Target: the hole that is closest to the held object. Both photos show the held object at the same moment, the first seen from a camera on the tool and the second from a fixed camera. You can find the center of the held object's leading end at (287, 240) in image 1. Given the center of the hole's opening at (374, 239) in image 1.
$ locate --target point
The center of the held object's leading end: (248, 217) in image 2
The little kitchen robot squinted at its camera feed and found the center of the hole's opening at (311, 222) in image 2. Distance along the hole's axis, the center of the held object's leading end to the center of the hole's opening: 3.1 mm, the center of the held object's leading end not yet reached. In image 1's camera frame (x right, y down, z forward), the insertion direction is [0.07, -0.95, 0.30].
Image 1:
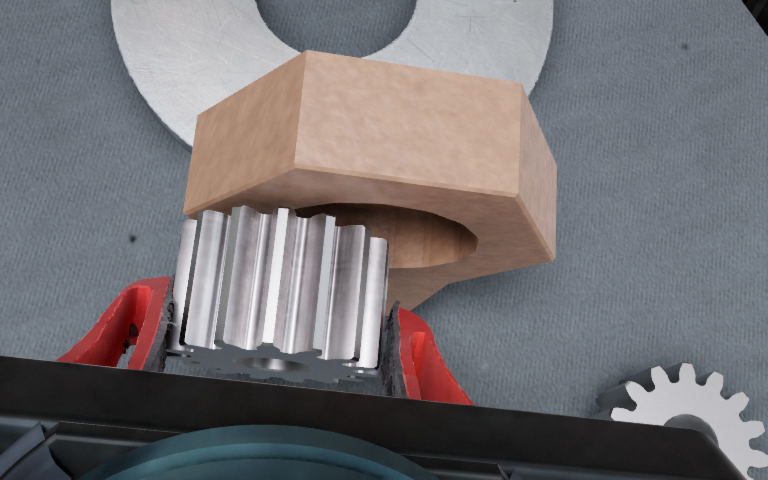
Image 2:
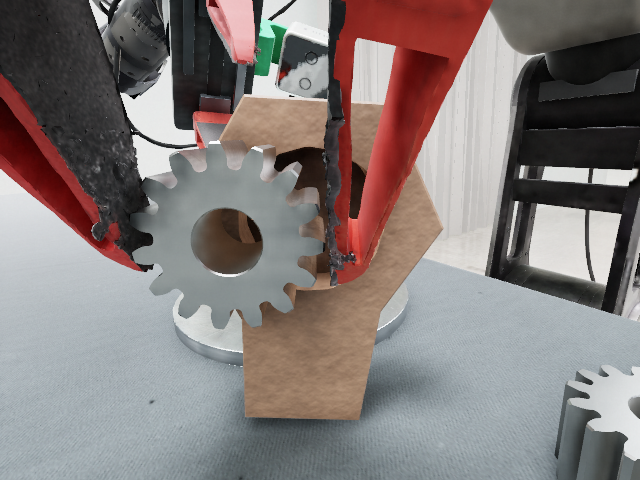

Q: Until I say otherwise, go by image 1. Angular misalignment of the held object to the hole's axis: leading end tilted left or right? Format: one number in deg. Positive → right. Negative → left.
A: 0

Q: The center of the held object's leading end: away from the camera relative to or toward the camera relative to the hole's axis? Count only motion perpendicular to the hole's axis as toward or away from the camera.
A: Toward

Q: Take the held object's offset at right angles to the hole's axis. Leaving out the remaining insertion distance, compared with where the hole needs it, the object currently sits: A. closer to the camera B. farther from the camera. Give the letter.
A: A

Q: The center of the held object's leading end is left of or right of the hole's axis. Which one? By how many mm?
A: Left, 17.9 mm

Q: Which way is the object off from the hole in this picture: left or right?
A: left
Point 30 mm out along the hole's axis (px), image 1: (363, 382)
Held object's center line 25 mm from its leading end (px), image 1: (273, 362)
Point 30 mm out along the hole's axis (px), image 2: (311, 253)
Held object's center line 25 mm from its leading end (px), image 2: (227, 242)
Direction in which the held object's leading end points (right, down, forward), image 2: [-0.01, -0.27, 0.96]
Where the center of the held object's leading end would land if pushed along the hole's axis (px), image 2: (249, 215)
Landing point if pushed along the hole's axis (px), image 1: (289, 226)
